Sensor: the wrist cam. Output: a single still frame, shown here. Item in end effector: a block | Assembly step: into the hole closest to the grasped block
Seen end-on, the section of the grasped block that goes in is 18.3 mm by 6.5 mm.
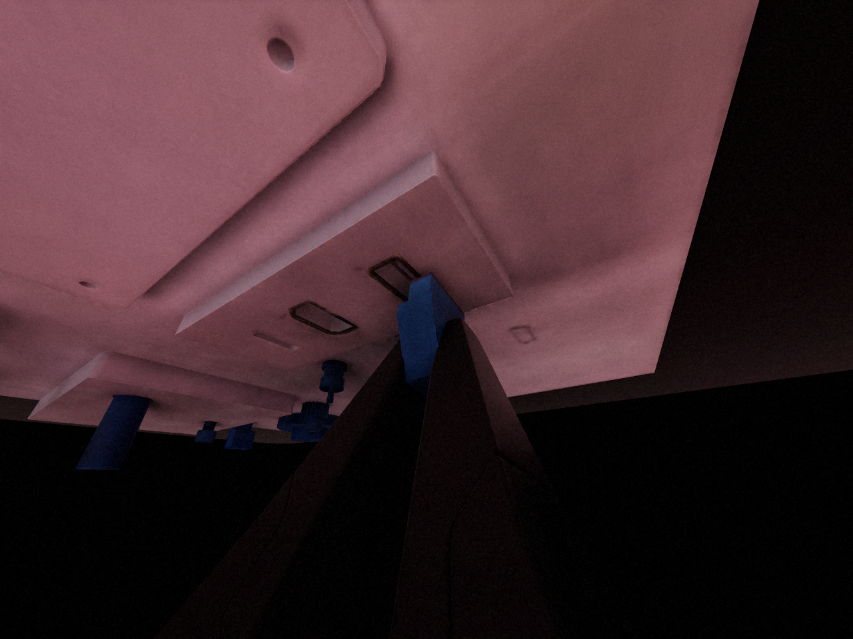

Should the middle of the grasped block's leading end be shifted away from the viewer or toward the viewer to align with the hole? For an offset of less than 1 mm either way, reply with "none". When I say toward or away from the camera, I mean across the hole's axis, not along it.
away
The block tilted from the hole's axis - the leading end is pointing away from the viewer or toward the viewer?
away
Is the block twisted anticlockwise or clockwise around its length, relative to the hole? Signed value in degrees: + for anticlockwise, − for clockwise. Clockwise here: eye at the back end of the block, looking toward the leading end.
0
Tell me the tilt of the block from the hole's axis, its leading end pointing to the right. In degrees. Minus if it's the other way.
5
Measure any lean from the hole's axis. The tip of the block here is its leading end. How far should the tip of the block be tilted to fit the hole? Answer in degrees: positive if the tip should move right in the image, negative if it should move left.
-5°
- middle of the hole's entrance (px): [406, 285]
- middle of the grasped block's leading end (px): [439, 298]
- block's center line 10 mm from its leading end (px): [437, 326]
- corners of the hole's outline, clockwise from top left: [371, 271], [397, 259], [437, 296], [414, 305]
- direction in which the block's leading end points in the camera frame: [0.06, -0.76, 0.64]
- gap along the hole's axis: 8 mm
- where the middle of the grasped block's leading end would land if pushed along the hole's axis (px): [437, 276]
